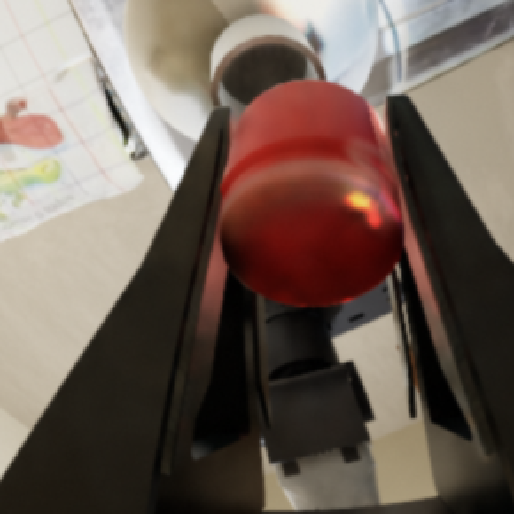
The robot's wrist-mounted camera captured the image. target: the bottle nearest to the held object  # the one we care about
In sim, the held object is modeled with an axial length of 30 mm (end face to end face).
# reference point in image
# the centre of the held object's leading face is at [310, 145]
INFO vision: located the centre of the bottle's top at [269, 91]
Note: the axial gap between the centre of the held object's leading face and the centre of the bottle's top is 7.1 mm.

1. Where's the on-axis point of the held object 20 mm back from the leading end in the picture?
[311, 211]
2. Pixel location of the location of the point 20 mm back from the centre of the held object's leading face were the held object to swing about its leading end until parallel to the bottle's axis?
[335, 207]
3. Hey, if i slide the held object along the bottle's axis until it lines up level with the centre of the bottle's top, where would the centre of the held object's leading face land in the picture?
[303, 128]
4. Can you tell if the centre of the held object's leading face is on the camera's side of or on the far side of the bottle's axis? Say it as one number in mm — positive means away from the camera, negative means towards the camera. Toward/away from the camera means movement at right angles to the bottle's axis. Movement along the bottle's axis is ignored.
10
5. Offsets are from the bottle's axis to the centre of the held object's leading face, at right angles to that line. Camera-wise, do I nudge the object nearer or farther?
nearer
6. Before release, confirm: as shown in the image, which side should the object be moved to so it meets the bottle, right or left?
Left
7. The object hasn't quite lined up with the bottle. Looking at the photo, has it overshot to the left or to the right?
It has overshot to the right.
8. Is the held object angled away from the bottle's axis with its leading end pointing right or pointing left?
Right
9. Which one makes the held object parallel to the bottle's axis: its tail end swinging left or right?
Right
